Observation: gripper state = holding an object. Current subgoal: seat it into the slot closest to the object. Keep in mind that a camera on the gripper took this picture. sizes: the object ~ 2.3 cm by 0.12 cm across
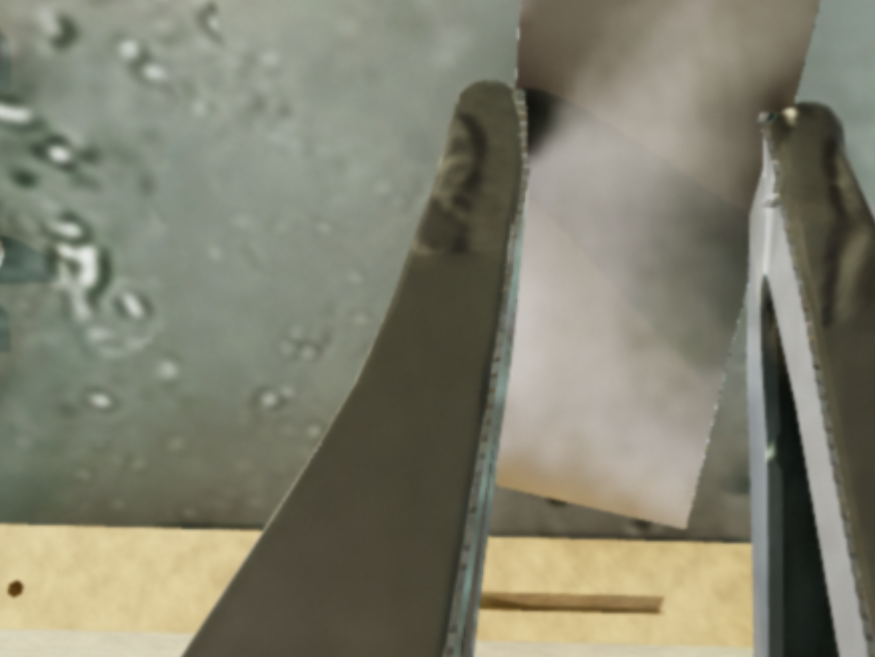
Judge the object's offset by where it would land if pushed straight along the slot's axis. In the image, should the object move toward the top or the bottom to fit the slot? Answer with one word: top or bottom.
bottom

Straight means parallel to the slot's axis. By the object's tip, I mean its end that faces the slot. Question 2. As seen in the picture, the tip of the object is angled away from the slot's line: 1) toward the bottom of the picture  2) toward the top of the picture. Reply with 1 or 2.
1

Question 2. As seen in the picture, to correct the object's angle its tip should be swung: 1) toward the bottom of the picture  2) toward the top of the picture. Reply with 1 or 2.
2

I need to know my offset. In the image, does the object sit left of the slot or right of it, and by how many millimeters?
Right of it, 2.6 mm

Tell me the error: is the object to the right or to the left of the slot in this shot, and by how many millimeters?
To the right, 2.6 millimeters

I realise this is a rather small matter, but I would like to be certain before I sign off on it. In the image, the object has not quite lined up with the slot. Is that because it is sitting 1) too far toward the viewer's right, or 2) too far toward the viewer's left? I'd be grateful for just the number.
1

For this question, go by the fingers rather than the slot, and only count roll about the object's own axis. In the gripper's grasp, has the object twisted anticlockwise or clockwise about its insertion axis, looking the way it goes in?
Clockwise

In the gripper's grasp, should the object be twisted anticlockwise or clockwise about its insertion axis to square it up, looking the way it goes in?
Anticlockwise

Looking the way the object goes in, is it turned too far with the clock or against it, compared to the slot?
With it
